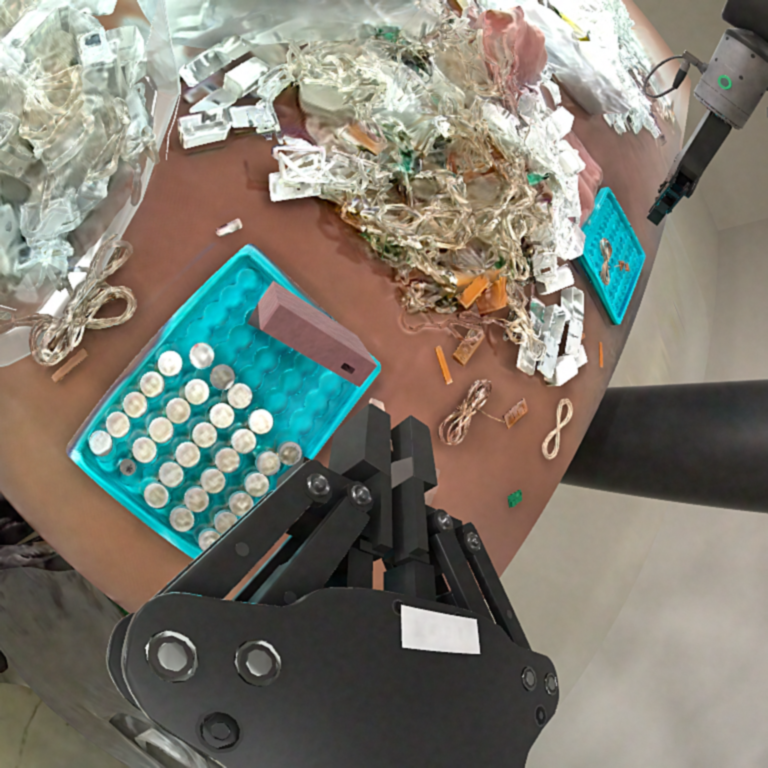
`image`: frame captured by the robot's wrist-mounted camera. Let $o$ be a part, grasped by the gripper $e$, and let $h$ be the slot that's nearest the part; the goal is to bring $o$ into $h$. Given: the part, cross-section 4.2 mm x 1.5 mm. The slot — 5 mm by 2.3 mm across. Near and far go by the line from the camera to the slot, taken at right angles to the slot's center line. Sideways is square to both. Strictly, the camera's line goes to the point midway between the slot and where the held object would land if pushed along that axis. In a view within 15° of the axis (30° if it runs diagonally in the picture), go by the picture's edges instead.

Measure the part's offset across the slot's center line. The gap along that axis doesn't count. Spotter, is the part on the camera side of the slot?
No

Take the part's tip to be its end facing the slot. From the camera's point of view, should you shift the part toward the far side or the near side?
The near side

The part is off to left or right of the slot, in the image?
Right

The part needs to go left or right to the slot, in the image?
Left

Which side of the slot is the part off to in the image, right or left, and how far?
Right, 2.8 mm

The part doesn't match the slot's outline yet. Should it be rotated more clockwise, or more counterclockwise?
It should be rotated more clockwise.

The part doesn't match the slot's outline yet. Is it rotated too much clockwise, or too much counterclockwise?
It's rotated too much counterclockwise.
